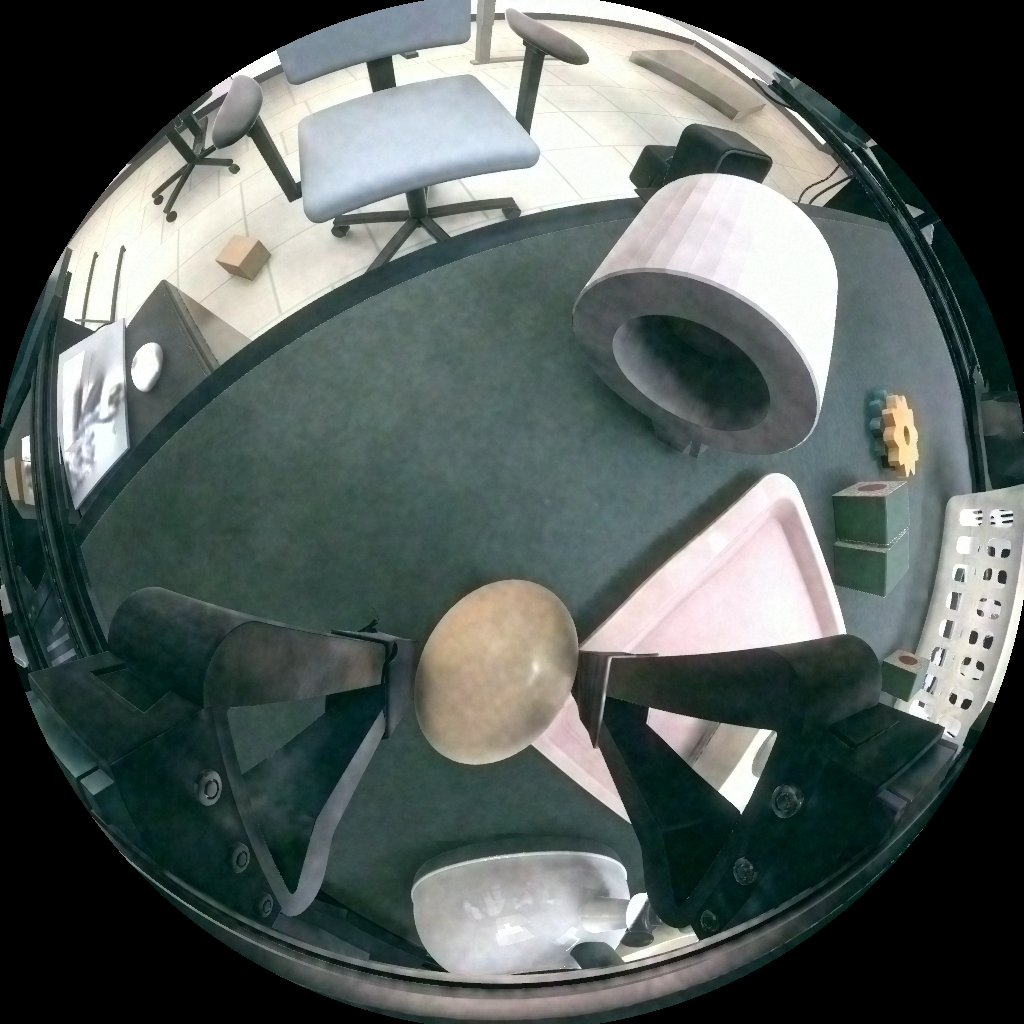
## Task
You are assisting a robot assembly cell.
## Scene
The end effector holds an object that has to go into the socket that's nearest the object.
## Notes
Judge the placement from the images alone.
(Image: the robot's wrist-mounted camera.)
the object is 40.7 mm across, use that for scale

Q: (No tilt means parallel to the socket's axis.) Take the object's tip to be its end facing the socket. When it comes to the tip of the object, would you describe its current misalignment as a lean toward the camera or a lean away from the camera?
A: Toward

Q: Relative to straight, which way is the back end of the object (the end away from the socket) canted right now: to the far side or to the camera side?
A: Far side

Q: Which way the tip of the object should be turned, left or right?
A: It should be turned to the right.

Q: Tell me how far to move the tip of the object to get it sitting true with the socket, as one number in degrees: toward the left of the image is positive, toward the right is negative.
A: -3°

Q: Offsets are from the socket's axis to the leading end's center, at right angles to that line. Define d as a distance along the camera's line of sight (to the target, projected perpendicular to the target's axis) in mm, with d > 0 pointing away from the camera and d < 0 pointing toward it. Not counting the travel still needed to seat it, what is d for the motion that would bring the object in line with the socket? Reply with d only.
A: -9.1

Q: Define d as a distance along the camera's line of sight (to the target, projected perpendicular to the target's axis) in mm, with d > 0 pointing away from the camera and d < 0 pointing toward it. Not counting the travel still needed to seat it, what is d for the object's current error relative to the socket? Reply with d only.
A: 9.1

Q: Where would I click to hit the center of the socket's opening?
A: [688, 379]

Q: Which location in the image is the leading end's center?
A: [541, 588]

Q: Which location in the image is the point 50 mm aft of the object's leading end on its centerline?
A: [465, 725]

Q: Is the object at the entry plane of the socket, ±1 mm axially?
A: no

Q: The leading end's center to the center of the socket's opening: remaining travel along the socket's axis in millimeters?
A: 63.2 mm

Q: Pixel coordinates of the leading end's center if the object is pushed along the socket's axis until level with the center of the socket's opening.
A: [657, 382]

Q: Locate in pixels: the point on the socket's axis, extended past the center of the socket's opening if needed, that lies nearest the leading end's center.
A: [564, 608]
